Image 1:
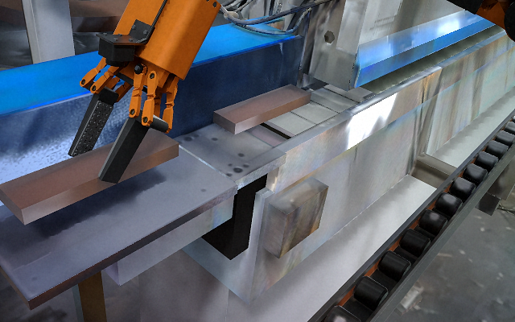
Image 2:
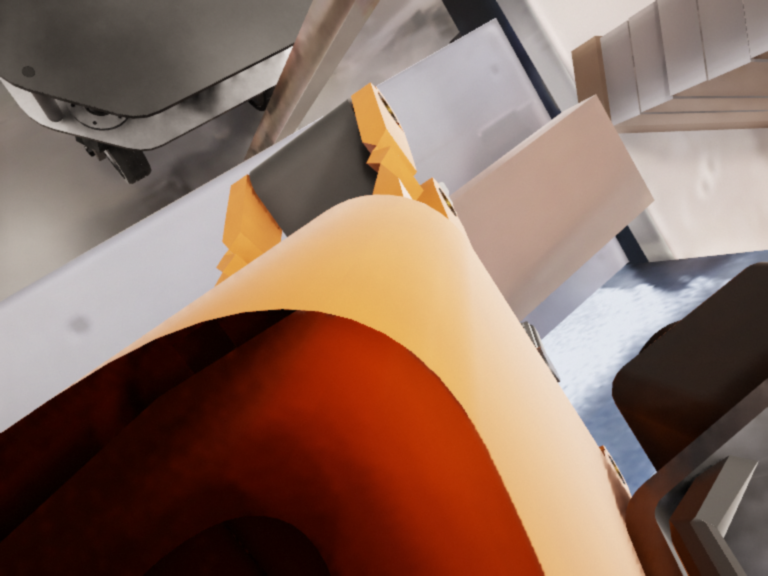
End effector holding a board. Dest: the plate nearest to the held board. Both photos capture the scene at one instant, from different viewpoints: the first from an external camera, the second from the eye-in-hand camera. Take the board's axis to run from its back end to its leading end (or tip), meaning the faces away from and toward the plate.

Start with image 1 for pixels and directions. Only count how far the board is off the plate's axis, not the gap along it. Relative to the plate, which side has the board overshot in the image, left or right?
Left
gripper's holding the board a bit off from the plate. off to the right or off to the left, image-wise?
to the left
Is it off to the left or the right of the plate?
left
